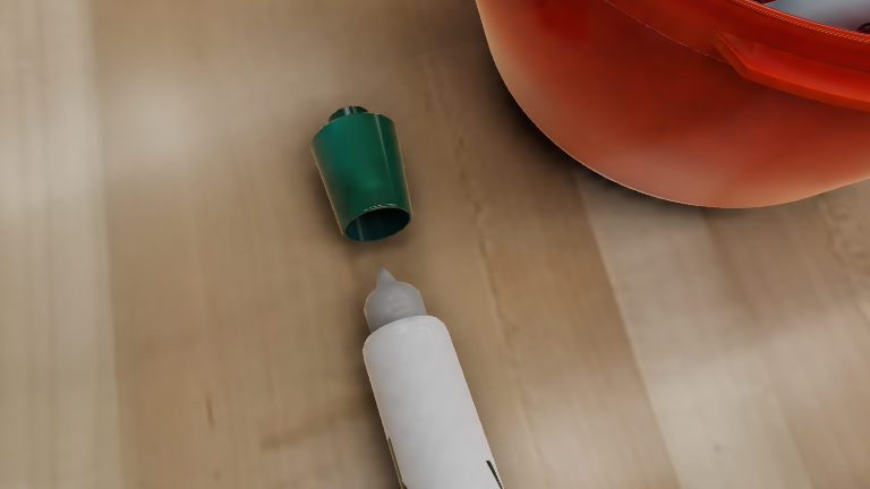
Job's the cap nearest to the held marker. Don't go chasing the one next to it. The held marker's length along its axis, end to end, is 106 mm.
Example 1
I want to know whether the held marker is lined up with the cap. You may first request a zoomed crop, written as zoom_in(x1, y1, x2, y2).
zoom_in(200, 79, 610, 489)
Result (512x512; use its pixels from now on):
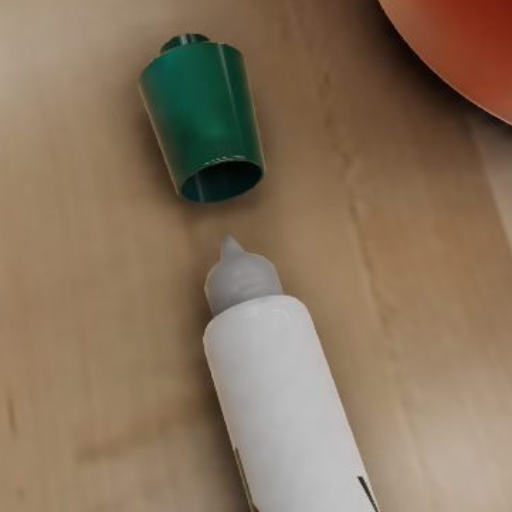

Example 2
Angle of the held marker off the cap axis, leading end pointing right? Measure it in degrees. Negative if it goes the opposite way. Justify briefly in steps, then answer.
Leading end at (226, 236)
30 mm back along its center line: (281, 406)
If it were straight, that would be at (273, 411)
The difference has a component of 9.0 px right
At about 6.6 px/mm, that's 9.0 / 6.6 = 1.4 mm
Its tail end leans asin(1.4 / 30) = 3° that way, so its leading end points left
Answer: -3
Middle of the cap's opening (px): (221, 182)
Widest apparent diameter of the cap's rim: 84 px
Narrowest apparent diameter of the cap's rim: 37 px
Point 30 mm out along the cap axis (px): (267, 348)
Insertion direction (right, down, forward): [-0.26, -0.88, 0.40]
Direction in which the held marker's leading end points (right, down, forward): [-0.30, -0.85, 0.43]
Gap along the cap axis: 9.6 mm
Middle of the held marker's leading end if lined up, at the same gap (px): (235, 232)
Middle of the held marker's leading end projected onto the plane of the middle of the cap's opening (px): (212, 185)
